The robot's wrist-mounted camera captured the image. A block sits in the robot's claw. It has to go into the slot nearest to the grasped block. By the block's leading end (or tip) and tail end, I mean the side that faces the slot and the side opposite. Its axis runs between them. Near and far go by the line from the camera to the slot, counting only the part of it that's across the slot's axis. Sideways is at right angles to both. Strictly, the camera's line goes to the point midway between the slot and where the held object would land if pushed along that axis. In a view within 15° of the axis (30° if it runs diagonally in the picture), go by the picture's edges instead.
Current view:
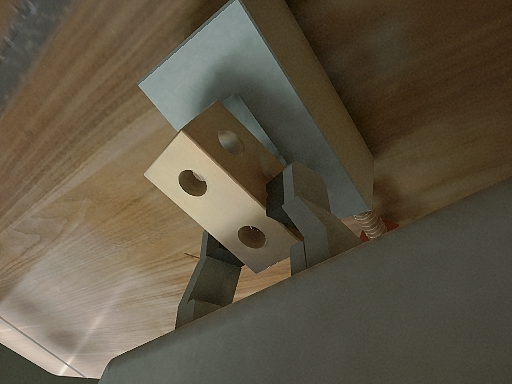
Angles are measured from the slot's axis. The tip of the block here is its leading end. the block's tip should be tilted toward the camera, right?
yes

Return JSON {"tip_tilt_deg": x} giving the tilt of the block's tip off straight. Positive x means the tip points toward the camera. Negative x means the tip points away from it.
{"tip_tilt_deg": -4}

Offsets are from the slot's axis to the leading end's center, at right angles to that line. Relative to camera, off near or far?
Near

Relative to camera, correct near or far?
Far

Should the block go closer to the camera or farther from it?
Farther

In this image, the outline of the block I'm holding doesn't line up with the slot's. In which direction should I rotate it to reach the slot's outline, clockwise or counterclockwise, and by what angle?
Clockwise, 13°.

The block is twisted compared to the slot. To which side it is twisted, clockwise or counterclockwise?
Counterclockwise

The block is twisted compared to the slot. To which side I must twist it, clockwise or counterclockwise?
Clockwise

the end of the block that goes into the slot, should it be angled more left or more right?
left

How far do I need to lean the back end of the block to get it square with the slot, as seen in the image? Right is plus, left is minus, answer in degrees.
3°

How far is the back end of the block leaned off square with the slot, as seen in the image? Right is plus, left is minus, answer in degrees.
-3°
